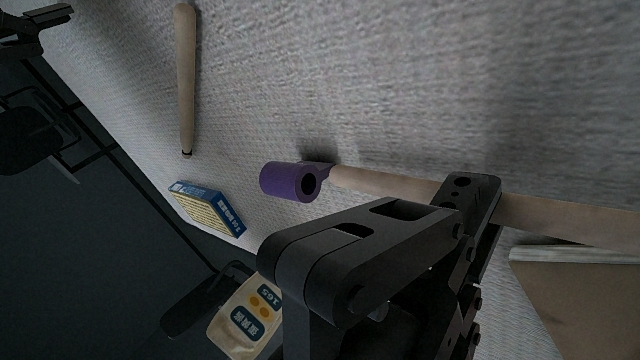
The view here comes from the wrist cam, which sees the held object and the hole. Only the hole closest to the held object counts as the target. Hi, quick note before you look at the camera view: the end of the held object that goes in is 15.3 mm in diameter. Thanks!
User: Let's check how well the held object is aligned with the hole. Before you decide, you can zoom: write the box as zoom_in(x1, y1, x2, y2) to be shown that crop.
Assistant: zoom_in(280, 140, 430, 290)
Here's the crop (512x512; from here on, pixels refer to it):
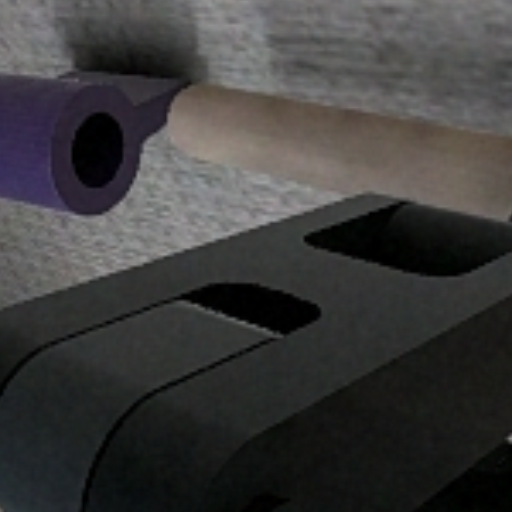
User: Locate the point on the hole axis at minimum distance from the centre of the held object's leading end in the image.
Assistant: (170, 161)
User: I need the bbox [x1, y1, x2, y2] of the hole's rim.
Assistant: [71, 112, 124, 188]
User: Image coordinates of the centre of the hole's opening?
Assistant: (98, 150)
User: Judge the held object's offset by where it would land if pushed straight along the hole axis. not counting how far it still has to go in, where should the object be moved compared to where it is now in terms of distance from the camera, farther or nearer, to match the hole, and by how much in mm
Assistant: nearer, 2.5 mm
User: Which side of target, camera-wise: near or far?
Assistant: Far.
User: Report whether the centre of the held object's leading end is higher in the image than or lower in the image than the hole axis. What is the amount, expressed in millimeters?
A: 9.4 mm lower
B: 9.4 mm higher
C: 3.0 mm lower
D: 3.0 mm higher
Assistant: B
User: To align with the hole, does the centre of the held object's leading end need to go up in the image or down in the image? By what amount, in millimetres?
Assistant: down, 9.4 mm
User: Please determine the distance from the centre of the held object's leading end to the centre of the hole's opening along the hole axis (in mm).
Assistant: 19.9 mm
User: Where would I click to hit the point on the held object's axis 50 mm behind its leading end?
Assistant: (400, 157)
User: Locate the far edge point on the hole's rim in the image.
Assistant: (124, 153)
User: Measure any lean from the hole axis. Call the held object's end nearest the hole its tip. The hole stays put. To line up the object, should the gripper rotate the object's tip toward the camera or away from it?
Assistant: Rotate the tip 4° toward the camera.
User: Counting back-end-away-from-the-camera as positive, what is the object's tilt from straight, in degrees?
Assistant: -4 degrees
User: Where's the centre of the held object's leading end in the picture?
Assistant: (184, 116)
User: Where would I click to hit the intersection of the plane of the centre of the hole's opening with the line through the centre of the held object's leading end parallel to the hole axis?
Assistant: (112, 108)
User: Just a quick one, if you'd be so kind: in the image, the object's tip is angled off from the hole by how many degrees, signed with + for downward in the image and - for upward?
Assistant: -3°
